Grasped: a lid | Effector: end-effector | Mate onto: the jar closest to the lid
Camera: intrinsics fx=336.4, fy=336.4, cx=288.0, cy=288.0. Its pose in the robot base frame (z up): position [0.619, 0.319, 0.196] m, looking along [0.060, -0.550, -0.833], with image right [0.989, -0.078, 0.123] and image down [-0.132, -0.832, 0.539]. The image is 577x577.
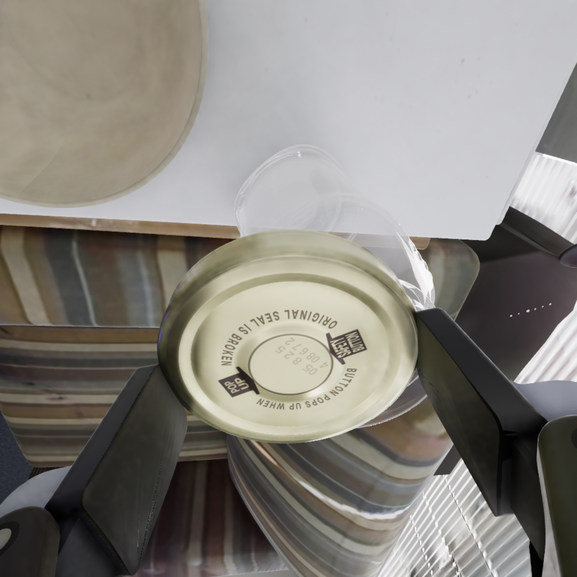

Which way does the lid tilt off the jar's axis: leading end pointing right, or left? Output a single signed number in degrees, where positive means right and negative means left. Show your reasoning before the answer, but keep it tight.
Leading end at (289, 341)
10 mm back along its center line: (290, 367)
If it were straight, that would be at (294, 367)
The difference has a component of 3.2 px left
At about 3.93 px/mm, that's 3.2 / 3.93 = 0.8 mm
Its tail end leans asin(0.8 / 10) = 5° that way, so its leading end points right
Answer: 5
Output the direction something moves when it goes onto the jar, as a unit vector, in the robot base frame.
[0.00, 0.00, -1.00]
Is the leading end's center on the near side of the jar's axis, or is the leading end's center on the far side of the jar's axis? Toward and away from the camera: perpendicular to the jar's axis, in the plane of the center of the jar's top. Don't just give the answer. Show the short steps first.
Leading end at (289, 341), jar at (367, 377)
Gap along the axis ≈ 4.5 mm
Pushed straight on, it lands at (287, 330)
Its miss has a component of 67.7 px to the near side
Scale that way ≈ 2.27 px/mm
Offset = 67.7 / 2.27 = 29.8 mm
Answer: near side
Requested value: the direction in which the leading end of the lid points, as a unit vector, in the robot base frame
[0.09, -0.02, -1.00]
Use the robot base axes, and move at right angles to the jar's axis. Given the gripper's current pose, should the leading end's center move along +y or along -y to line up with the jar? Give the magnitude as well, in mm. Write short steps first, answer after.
Move right ≈ 19.1 mm, along [0.98, 0.21, 0.00]
Move to the far side ≈ 29.8 mm, along [0.21, -0.98, 0.00]
y: 19.1 × 0.21 + 29.8 × -0.98 = -25.2 mm
Answer: -y, 25.2 mm
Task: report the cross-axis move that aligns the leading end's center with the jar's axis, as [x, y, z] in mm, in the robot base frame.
[24.9, -25.1, 0.0]
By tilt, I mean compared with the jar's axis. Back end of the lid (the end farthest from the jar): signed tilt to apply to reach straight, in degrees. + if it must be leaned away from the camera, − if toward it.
2°
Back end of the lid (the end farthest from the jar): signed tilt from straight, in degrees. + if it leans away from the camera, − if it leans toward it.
-2°
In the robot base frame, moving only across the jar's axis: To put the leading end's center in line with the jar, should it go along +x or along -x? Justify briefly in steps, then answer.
Move right ≈ 19.1 mm, along [0.98, 0.21, 0.00]
Move to the far side ≈ 29.8 mm, along [0.21, -0.98, 0.00]
x: 19.1 × 0.98 + 29.8 × 0.21 = 25.0 mm
Answer: +x
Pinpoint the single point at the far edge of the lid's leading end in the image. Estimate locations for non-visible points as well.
(318, 414)
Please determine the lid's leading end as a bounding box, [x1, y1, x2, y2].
[165, 229, 410, 417]
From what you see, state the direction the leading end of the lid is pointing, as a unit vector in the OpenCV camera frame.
[-0.03, -0.54, 0.84]
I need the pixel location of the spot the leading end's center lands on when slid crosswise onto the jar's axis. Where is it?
(371, 388)
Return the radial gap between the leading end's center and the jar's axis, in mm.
35.4 mm
